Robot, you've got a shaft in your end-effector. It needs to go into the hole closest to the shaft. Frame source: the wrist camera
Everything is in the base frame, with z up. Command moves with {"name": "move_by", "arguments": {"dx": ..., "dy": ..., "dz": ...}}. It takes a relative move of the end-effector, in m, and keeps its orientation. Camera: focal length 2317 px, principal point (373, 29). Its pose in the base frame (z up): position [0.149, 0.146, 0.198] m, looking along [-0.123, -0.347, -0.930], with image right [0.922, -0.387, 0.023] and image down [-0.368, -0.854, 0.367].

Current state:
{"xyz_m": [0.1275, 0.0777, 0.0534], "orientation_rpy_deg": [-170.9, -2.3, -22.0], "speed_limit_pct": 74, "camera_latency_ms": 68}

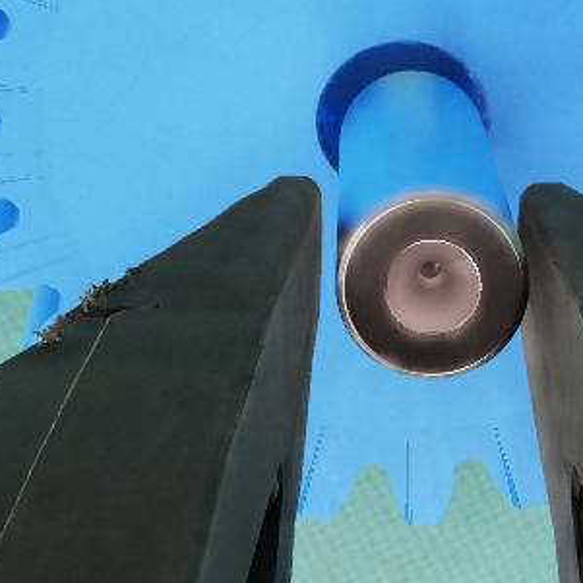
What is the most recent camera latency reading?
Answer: 68 ms
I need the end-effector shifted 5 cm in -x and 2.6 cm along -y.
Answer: {"name": "move_by", "arguments": {"dx": -0.0500, "dy": -0.0260, "dz": 0.0000}}
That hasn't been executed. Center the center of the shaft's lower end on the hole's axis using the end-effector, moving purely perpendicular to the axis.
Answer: {"name": "move_by", "arguments": {"dx": -0.0006, "dy": 0.0003, "dz": 0.0000}}
